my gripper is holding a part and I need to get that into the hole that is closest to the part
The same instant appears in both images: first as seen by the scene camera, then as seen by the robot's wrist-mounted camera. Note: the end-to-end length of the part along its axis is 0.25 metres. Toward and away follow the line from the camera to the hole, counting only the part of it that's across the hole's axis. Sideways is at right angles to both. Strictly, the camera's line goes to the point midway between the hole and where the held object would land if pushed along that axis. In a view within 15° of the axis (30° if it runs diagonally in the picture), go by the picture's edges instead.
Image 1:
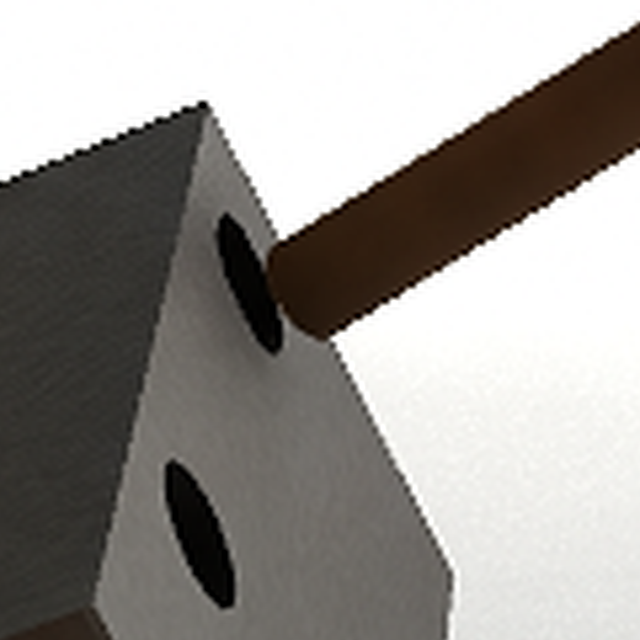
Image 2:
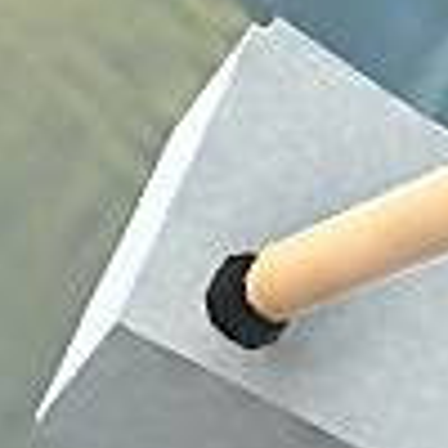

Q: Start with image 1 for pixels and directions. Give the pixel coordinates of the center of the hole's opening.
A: (250, 284)
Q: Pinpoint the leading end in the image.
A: (292, 297)
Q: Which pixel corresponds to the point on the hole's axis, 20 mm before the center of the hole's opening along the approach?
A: (528, 175)
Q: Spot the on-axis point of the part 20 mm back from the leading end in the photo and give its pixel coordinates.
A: (532, 150)
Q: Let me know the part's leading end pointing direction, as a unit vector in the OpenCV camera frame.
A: [-0.81, 0.43, 0.40]
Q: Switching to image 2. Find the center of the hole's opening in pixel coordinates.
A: (250, 300)
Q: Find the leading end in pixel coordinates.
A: (275, 284)
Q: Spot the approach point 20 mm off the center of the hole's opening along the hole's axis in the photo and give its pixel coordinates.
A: (327, 210)
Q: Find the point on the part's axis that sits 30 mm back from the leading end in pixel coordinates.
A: (408, 228)
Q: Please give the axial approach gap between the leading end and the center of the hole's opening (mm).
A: 2.5 mm
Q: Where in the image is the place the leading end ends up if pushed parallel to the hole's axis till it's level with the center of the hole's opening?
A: (265, 294)
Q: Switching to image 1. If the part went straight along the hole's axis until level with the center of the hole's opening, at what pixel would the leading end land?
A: (257, 310)
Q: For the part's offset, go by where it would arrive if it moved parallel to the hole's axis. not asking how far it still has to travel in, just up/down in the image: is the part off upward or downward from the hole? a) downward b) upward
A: a
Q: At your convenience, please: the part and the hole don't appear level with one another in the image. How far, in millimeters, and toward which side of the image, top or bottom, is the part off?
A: Toward the bottom, 1.7 mm
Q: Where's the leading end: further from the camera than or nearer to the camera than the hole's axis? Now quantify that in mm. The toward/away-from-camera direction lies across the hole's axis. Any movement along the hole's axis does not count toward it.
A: nearer, 0.8 mm
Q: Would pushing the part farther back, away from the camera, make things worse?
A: No
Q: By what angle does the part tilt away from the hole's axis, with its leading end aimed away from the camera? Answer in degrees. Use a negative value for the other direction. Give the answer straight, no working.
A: 12
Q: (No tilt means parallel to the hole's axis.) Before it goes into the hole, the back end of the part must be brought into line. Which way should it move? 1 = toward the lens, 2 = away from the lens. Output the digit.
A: 2
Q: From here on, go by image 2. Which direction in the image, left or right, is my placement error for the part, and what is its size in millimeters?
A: Right, 0.9 mm
